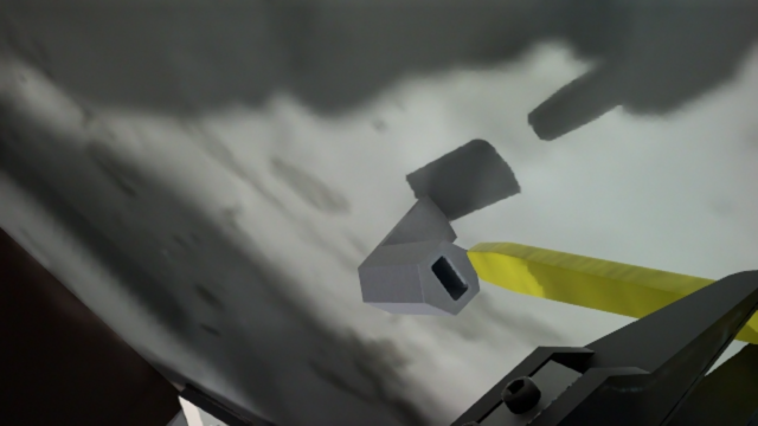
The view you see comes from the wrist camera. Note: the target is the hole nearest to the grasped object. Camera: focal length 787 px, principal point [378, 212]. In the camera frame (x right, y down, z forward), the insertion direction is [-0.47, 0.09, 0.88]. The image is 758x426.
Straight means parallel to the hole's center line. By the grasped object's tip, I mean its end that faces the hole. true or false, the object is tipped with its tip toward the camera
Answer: false
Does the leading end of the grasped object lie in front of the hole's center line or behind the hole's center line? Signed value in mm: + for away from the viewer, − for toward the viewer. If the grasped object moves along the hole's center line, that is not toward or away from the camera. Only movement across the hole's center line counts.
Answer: -3
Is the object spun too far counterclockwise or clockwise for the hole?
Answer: Clockwise
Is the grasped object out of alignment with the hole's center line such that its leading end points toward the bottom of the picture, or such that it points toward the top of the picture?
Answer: Up
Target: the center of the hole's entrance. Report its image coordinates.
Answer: [450, 277]
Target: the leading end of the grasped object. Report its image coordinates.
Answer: [479, 260]
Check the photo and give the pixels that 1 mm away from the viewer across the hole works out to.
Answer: 2.7
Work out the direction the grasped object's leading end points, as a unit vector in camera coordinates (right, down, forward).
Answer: [-0.30, -0.03, 0.95]
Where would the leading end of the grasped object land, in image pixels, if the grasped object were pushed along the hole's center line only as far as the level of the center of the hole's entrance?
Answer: [441, 263]
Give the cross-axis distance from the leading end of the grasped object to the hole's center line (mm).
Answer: 6
